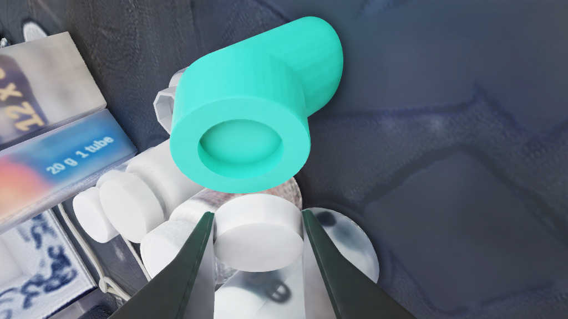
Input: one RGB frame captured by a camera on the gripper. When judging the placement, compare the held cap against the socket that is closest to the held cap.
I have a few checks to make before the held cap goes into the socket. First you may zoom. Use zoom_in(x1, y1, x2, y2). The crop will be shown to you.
zoom_in(100, 59, 360, 319)
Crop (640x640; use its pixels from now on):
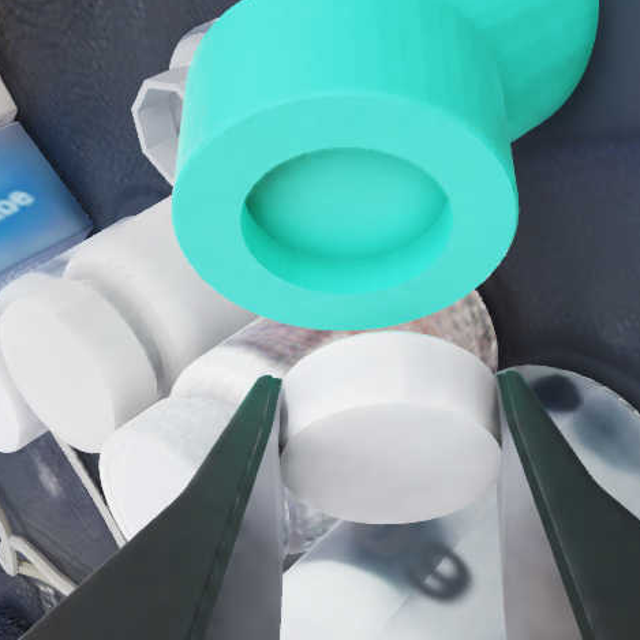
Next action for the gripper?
Shift the held cap 4.8 mm left and 1.7 mm farther from the camera. Then guide it straight in.
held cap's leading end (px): (388, 391)
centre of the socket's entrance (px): (347, 225)
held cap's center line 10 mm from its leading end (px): (390, 461)
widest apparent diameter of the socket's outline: 212 px
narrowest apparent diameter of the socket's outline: 146 px
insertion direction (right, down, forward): [-0.07, -0.74, 0.67]
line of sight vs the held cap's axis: 54.7°
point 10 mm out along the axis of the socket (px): (348, 279)
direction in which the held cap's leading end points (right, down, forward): [-0.05, -0.74, 0.67]
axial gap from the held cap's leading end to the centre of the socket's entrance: 29.9 mm
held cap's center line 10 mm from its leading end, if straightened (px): (391, 461)
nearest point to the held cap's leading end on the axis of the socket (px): (350, 401)
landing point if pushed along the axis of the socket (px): (381, 216)
